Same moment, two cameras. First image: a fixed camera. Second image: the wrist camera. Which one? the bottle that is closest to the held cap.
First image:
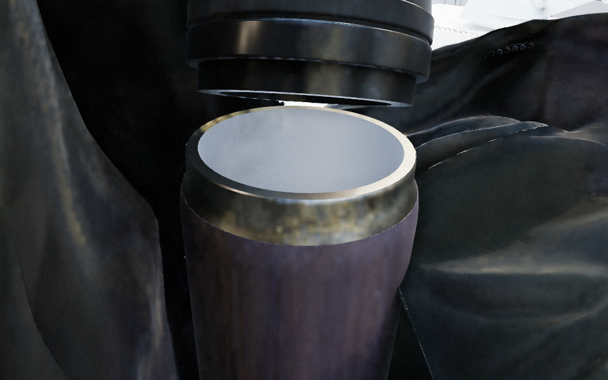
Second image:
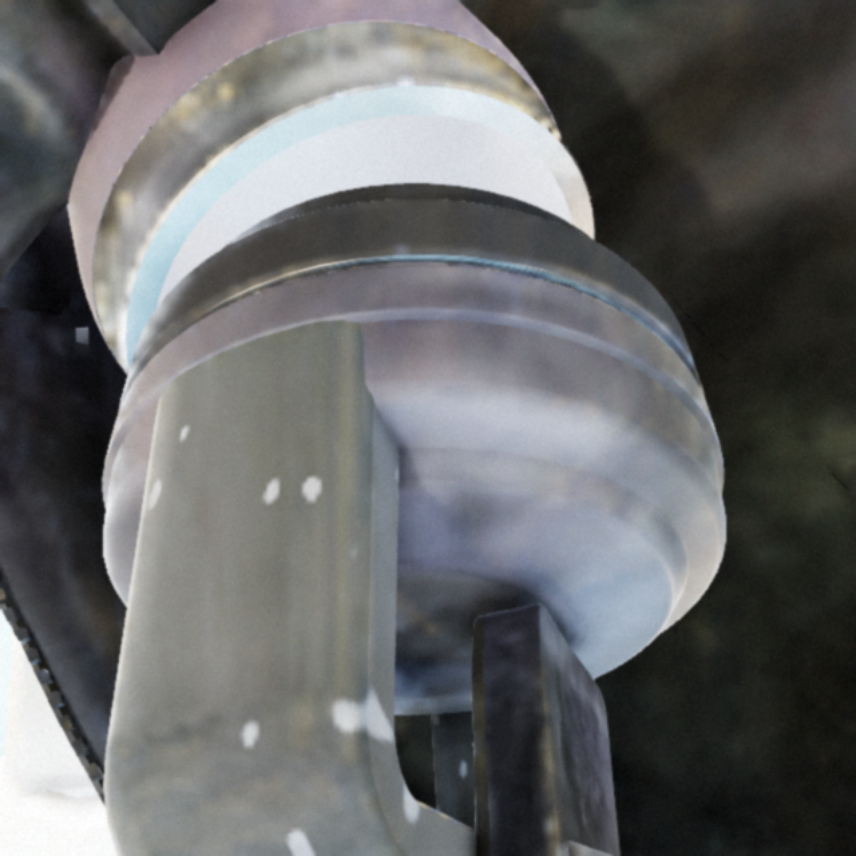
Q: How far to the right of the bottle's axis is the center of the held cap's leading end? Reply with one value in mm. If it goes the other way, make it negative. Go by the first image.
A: 0.7
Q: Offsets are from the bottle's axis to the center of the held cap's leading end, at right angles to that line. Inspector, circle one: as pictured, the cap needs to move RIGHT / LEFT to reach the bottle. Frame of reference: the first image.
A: Left
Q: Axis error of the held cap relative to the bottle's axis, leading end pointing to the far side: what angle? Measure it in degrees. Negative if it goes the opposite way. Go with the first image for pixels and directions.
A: -20
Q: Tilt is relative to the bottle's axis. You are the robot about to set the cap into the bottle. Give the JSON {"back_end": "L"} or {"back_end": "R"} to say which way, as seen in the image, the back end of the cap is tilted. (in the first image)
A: {"back_end": "R"}
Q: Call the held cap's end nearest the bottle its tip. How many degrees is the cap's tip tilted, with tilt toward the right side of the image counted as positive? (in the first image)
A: -2°
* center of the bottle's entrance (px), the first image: [301, 142]
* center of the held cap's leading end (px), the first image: [305, 99]
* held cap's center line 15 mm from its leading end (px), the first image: [308, 52]
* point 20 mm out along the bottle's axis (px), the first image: [303, 85]
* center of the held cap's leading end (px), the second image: [413, 386]
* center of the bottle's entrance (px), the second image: [379, 324]
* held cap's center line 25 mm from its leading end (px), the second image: [416, 530]
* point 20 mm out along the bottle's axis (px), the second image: [426, 410]
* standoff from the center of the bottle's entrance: 15.5 mm
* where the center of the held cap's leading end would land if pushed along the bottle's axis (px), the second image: [377, 321]
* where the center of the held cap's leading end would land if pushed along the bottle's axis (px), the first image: [303, 142]
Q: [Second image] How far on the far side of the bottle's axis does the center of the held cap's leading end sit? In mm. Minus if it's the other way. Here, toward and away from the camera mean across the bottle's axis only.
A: -0.8
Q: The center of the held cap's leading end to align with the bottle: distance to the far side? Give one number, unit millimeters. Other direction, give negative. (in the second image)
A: 0.8
